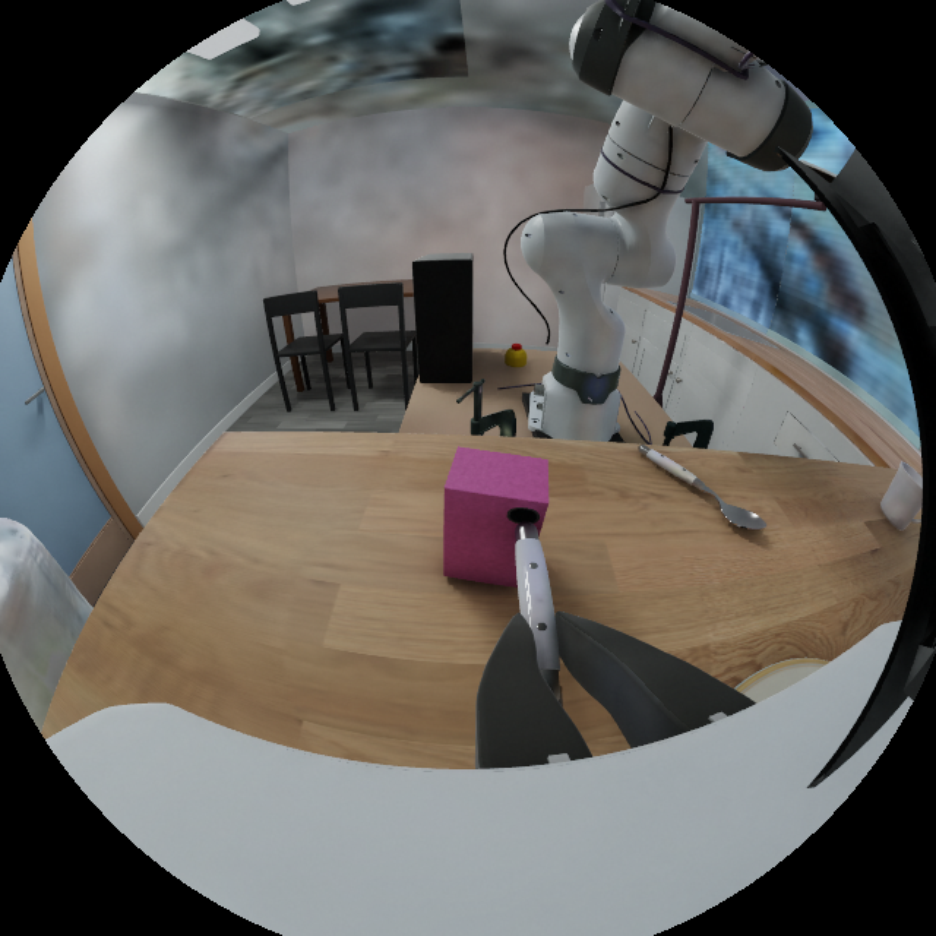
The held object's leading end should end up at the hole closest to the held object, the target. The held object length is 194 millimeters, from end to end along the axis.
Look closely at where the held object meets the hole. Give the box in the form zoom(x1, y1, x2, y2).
zoom(440, 490, 590, 640)
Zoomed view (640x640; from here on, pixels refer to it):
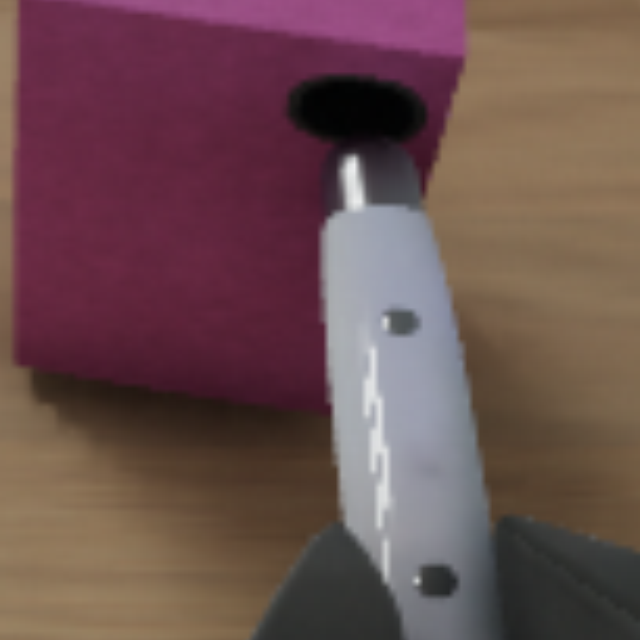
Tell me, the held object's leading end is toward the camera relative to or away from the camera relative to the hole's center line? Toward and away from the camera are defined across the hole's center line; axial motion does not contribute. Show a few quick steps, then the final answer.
Leading end at [362, 141], hole at [356, 111]
Gap along the axis ≈ 0.7 mm
Pushed straight in, it lands at [363, 137]
Its miss has a component of 25.5 px away from the camera
Scale that way ≈ 5.44 px/mm
Offset = 25.5 / 5.44 = 4.7 mm
=> Away
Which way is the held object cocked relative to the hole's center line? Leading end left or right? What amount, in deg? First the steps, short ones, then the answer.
Leading end at [362, 141]
50 mm back along its center line: [410, 471]
If it were straight, that would be at [336, 475]
The difference has a component of 72.9 px right
At about 9.45 px/mm, that's 72.9 / 9.45 = 7.7 mm
Its tail end leans asin(7.7 / 50) = 9° that way, so its leading end points left
=> 9 degrees left
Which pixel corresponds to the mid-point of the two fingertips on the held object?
[421, 601]
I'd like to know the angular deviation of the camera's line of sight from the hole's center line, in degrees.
45
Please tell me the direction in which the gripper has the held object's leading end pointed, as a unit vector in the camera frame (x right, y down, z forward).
[0.01, -0.59, 0.81]
